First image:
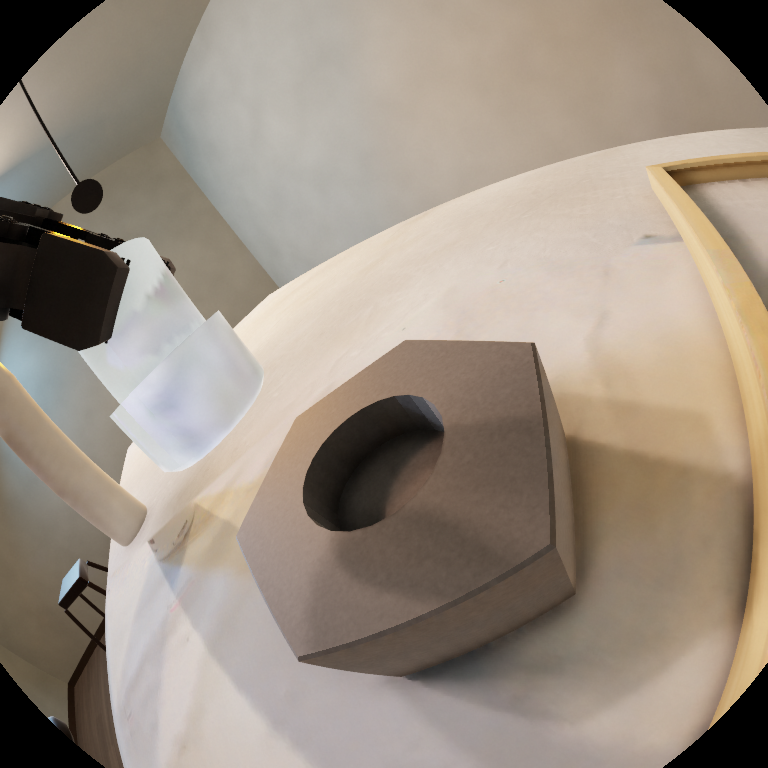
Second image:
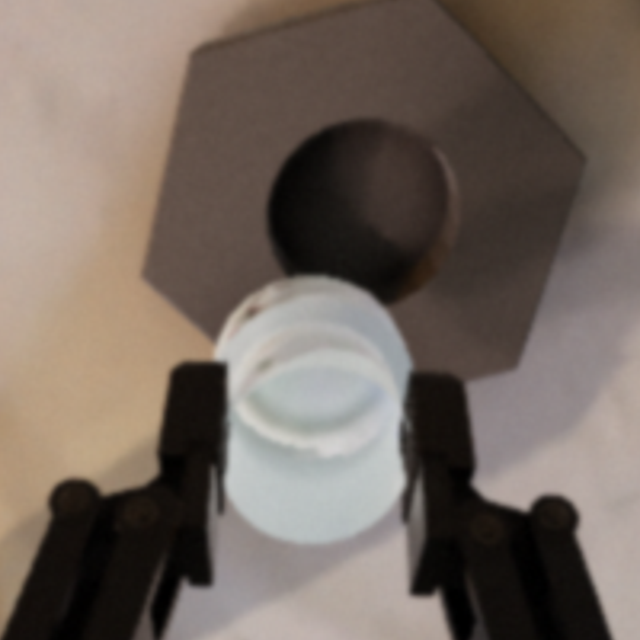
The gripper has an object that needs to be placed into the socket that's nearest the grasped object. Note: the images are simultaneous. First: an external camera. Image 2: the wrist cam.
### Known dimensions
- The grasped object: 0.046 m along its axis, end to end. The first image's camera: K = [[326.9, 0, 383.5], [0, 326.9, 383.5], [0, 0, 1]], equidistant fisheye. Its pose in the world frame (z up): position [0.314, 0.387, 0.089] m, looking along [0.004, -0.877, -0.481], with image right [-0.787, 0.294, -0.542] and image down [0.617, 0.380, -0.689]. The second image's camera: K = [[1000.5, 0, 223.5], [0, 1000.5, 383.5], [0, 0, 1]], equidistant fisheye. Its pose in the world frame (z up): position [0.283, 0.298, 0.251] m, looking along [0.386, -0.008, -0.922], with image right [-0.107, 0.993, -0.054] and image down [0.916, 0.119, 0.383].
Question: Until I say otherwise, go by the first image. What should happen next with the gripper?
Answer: Tilt the object's tail end 3° toward the bottom of the picture, pivoting on its leading end. Move the object 19.6 mm toward the top of the picture and 17.9 mm toward the viewer. Then push it straight in.
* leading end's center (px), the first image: (214, 421)
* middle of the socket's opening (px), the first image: (366, 456)
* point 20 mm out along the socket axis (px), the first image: (314, 404)
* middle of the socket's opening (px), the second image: (363, 216)
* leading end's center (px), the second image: (308, 367)
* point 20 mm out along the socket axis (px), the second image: (372, 239)
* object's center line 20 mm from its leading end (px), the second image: (310, 403)
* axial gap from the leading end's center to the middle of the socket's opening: 29.7 mm
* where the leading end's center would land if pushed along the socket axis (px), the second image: (305, 318)
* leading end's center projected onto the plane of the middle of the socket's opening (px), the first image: (291, 487)
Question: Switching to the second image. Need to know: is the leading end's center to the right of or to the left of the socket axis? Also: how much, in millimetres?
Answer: 16.8 mm left
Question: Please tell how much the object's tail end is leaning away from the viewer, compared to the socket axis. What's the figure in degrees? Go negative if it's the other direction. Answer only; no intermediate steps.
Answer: -3
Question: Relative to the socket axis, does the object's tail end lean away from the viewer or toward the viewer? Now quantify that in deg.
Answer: 3° toward
